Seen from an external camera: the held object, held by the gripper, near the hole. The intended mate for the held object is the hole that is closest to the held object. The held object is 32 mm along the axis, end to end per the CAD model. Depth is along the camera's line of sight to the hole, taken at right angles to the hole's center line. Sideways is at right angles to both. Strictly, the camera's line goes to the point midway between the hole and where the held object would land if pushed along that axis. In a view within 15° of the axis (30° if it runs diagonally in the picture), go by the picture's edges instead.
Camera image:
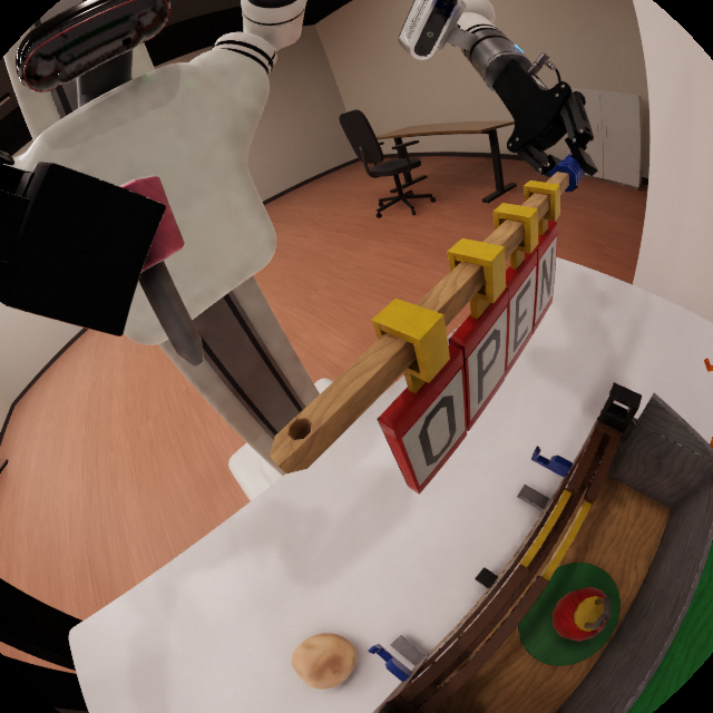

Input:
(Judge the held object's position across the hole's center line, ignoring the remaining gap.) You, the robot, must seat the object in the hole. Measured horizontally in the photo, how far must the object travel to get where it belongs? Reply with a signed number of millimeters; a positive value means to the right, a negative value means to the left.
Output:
+8 mm
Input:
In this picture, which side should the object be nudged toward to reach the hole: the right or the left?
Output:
It should be nudged toward the right.
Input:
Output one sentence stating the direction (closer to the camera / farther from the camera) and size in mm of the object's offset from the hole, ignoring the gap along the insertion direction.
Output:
The object is 5 mm closer to the camera.
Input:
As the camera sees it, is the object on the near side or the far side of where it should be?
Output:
the near side
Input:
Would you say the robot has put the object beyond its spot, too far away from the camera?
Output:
No
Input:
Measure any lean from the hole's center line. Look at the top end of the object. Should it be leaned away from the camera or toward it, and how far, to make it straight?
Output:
Toward the camera, 6.9 degrees
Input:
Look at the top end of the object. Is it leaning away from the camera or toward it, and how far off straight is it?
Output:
Away from the camera, 6.9 degrees
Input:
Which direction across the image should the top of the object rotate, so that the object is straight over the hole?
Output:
Left
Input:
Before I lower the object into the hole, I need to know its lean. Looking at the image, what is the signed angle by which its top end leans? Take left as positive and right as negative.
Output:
-7.7°
